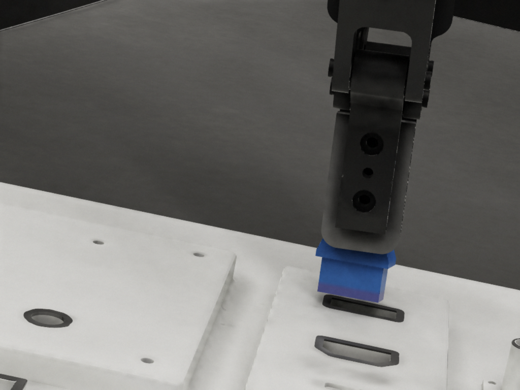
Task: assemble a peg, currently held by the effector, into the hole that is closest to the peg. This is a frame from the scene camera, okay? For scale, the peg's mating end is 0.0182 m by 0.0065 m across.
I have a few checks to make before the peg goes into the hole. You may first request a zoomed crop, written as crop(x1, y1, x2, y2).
crop(250, 190, 420, 360)
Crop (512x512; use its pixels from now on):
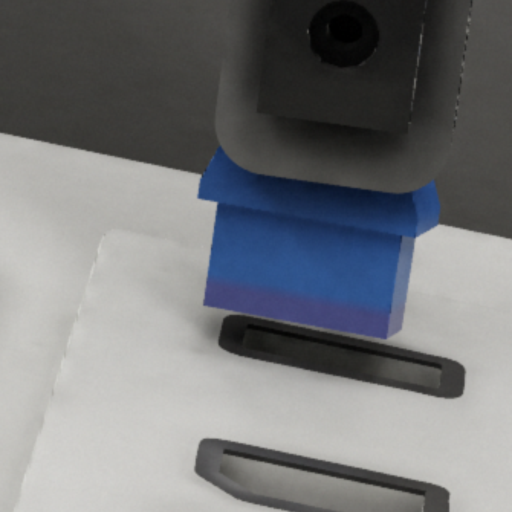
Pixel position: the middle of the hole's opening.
[342, 356]
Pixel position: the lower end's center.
[302, 317]
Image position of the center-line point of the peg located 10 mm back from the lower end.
[317, 215]
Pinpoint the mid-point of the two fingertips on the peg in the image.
[342, 85]
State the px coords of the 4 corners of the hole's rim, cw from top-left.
[246, 322], [443, 364], [440, 389], [240, 347]
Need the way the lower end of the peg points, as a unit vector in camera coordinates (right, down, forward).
[-0.13, 0.98, 0.13]
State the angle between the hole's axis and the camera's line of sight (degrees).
71
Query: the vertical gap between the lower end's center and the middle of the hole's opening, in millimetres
3.9
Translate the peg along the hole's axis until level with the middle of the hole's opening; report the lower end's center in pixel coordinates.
[294, 355]
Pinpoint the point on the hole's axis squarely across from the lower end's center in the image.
[350, 318]
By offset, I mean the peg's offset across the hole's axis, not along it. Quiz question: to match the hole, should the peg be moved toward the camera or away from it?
Away from it
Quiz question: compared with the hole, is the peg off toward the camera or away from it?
Toward it
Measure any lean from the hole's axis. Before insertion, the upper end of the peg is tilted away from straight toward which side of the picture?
Left
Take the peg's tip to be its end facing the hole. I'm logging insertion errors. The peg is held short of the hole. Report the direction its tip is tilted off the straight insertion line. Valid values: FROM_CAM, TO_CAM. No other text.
TO_CAM
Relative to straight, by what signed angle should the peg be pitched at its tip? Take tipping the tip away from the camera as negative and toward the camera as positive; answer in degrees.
-8°
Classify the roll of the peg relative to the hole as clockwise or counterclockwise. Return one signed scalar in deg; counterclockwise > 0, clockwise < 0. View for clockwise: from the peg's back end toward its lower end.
-11
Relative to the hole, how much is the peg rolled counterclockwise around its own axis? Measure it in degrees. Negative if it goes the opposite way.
-11
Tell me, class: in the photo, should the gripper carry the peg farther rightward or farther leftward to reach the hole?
It should carry it farther rightward.
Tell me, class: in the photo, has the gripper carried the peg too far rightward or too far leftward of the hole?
It has carried it too far leftward.
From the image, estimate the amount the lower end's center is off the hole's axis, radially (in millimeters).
5.3
